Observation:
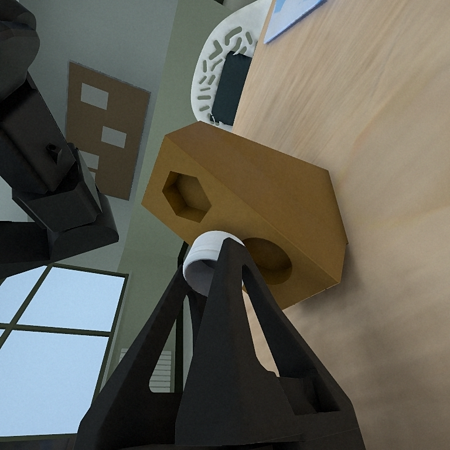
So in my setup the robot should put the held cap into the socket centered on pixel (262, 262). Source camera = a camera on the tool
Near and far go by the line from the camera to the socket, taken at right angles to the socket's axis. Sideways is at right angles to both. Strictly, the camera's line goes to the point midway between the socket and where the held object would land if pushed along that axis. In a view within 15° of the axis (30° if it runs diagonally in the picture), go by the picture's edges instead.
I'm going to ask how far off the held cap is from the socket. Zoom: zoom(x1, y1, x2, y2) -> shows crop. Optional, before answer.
zoom(130, 140, 310, 320)
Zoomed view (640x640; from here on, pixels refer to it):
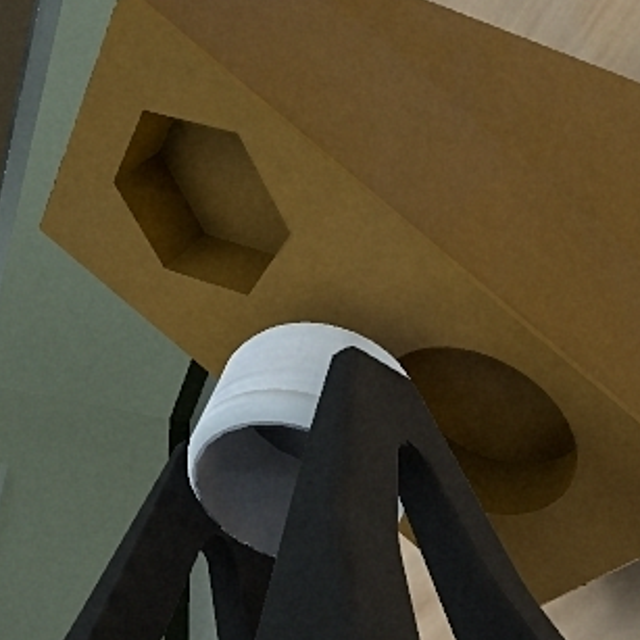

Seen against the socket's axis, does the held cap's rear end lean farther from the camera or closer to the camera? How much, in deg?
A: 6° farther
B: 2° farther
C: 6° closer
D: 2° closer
C

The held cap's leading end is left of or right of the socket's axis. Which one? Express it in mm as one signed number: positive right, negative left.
-23.2
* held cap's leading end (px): [323, 397]
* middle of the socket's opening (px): [469, 434]
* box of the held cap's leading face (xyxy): [230, 318, 420, 466]
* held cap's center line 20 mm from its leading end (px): [292, 488]
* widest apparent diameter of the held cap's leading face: 195 px
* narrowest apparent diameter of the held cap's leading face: 142 px
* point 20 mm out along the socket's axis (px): [422, 522]
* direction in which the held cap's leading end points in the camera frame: [0.21, -0.57, 0.80]
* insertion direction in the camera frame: [0.45, -0.53, 0.72]
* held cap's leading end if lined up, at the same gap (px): [451, 467]
